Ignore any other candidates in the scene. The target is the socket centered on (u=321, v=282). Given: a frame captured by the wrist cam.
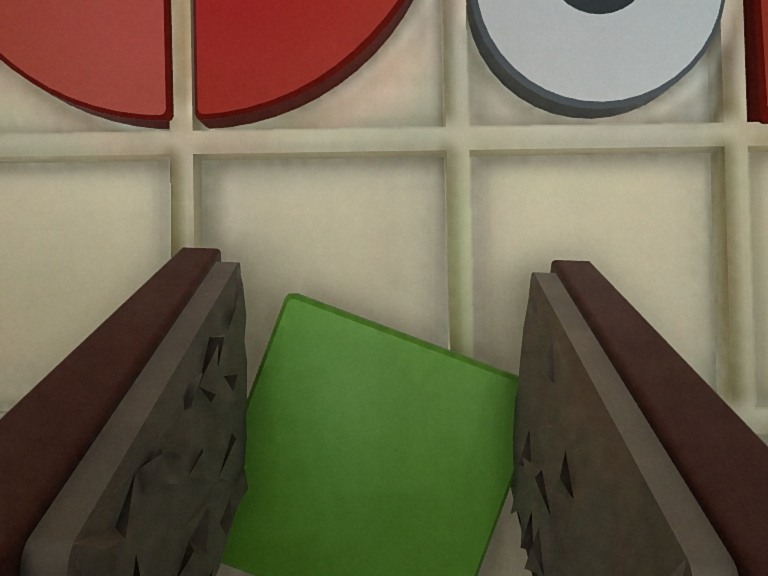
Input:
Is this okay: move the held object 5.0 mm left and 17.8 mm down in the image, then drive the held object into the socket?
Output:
Not yet. That move goes the wrong way. Roll the held object 21° counterclockwise, as seen from its tail end. Move the held object 5.0 mm left and 17.8 mm up in the image. Then slide it straight in.
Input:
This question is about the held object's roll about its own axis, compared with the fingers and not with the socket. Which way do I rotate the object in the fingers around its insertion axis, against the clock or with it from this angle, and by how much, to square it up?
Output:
Against the clock, 19°
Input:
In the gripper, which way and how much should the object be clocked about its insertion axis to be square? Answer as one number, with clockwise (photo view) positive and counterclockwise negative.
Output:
-19°
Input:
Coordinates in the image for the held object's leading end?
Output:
(369, 460)
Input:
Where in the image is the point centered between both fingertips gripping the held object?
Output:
(381, 375)
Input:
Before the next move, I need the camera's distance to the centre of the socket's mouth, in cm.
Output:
7.8 cm
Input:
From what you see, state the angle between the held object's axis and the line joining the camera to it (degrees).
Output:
12
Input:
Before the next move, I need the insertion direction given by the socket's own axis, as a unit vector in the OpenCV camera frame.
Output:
[0.02, 0.03, 1.00]
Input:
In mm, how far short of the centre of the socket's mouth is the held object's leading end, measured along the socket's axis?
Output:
Hard to tell from nearly end-on: probably 0 to 10 mm. A side view would help.
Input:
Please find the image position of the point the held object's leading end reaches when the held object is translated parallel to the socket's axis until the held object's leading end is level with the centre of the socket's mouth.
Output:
(370, 456)
